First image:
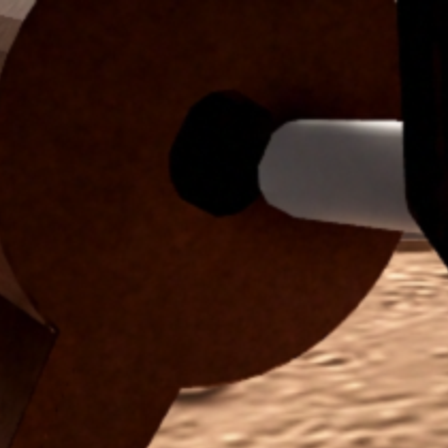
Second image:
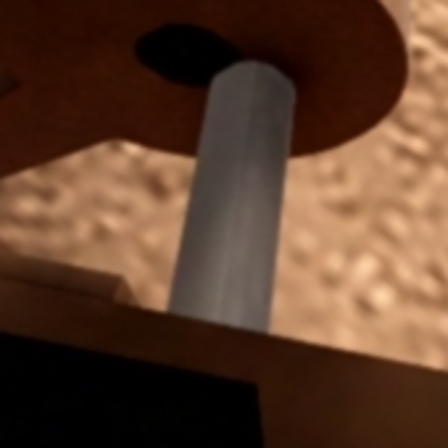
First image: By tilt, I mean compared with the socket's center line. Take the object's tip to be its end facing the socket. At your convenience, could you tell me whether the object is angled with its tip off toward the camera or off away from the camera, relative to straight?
Away
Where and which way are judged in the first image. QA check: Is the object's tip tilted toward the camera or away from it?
The tip is tilted 3.5° away from the camera.
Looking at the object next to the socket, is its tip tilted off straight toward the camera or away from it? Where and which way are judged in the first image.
Its tip is tilted off away from the camera.
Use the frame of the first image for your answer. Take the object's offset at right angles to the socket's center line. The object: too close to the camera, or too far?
Too far
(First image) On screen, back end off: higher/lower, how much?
Higher, 7.1°
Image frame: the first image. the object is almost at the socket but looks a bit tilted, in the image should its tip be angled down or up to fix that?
its tip should be angled up.
